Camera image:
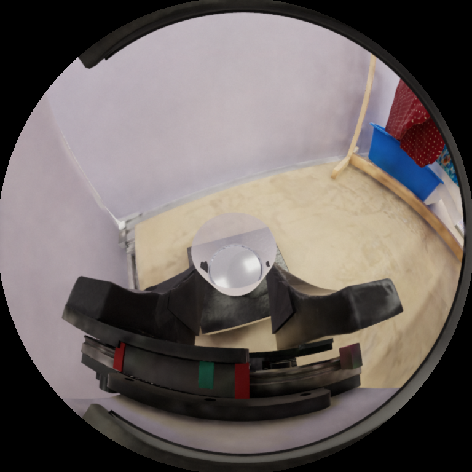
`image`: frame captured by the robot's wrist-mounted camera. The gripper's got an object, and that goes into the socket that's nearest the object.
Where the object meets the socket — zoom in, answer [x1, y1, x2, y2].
[170, 230, 310, 370]
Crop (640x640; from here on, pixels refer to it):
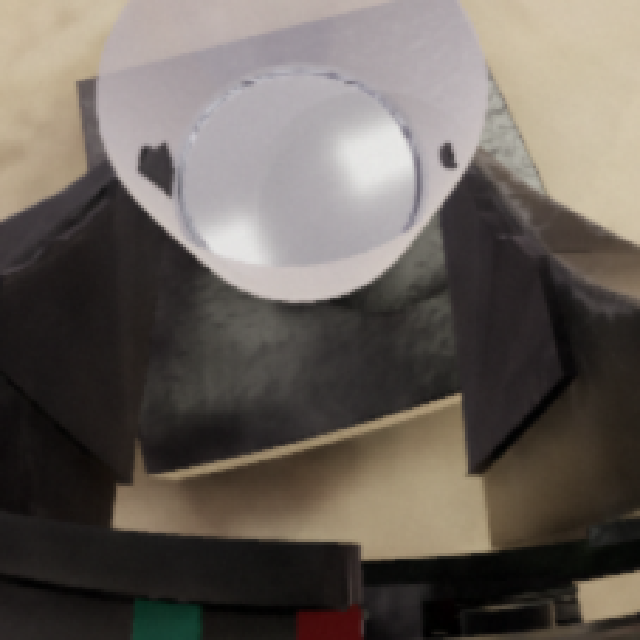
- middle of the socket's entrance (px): (374, 194)
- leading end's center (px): (299, 177)
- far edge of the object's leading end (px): (300, 66)
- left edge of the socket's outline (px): (253, 195)
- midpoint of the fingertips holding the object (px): (296, 126)
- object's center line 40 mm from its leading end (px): (291, 89)
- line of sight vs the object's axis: 21 degrees
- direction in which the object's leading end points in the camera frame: [0.03, 0.53, 0.85]
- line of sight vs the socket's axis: 22 degrees
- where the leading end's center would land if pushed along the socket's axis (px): (303, 210)
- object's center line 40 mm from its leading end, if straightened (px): (286, 78)
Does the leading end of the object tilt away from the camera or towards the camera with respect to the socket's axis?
away
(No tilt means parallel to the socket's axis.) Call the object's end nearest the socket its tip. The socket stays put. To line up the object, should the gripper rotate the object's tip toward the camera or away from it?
Rotate the tip 3° toward the camera.
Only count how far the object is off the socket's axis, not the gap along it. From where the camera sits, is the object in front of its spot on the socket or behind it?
in front
